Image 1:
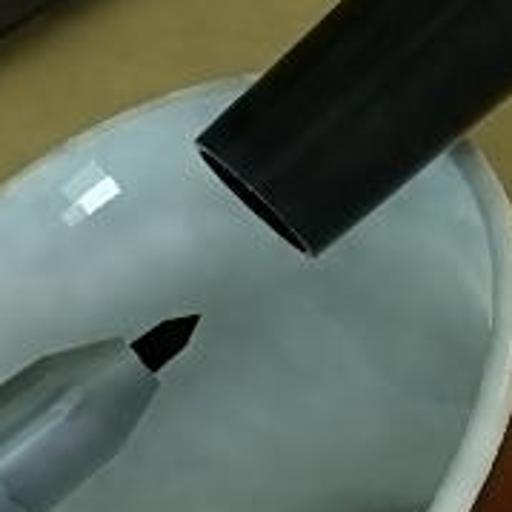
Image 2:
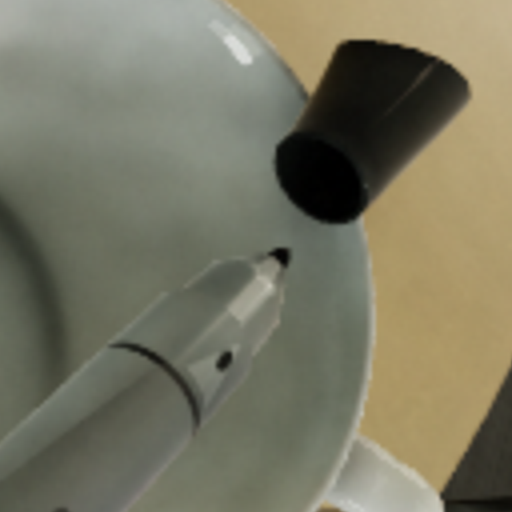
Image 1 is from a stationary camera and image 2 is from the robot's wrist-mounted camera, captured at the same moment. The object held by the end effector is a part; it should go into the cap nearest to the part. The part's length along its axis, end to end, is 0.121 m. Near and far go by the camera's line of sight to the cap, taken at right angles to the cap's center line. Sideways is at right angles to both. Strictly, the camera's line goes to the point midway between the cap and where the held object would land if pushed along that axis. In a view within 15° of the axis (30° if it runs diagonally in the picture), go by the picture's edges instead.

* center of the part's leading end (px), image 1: (201, 313)
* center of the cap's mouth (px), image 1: (253, 200)
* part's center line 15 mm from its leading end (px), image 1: (73, 411)
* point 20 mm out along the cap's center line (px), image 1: (95, 347)
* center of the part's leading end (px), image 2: (290, 247)
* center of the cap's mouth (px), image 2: (320, 179)
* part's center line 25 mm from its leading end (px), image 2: (196, 343)
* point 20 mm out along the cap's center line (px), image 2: (246, 252)
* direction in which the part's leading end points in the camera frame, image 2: [0.52, -0.46, 0.72]
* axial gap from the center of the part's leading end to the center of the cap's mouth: 10.6 mm
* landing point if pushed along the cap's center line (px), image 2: (326, 209)
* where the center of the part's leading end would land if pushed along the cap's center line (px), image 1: (289, 232)

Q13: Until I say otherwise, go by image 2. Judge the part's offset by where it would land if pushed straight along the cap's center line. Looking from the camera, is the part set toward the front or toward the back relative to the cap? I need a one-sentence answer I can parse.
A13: It is set toward the back.

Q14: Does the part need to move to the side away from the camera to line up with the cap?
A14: No

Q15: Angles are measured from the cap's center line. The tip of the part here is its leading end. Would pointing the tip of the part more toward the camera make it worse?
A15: No

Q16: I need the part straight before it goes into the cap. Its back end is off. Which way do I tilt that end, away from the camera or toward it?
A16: Away from the camera.

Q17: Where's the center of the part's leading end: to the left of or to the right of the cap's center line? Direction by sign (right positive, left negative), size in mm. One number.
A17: 3.8
